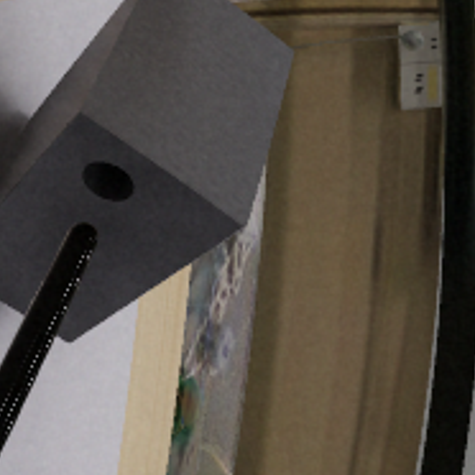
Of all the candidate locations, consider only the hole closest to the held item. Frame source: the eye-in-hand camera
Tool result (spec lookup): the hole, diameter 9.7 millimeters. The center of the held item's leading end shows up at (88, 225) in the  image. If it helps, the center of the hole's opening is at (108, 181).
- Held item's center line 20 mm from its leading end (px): (44, 318)
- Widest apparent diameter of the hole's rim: 55 px
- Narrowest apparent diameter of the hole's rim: 35 px
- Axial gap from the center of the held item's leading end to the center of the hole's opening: 6 mm
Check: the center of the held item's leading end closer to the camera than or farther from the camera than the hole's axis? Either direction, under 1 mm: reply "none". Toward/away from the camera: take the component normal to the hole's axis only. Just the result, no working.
Farther
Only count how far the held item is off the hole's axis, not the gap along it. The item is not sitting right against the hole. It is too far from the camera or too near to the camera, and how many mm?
Too far from the camera, by 6 mm.
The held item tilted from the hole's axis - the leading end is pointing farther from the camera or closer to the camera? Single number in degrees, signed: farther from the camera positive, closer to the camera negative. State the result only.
-8
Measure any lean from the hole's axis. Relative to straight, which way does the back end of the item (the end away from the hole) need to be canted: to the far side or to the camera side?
Camera side
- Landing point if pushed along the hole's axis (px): (99, 201)
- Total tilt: 8°
